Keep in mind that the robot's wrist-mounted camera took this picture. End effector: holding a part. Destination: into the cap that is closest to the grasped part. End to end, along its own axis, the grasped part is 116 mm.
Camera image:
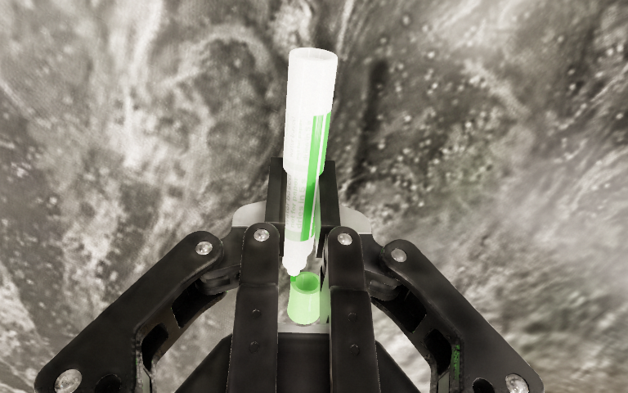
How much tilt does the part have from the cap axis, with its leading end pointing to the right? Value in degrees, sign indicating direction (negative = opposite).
-1

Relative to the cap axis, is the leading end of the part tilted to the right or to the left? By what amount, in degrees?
1 degree left

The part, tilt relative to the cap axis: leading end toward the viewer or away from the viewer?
Away
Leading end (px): [292, 279]
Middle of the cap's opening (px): [306, 282]
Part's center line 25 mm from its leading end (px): [296, 245]
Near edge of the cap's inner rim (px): [306, 291]
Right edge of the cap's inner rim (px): [318, 283]
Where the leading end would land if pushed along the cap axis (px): [292, 281]
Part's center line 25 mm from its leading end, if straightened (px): [295, 242]
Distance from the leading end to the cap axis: 7.5 mm
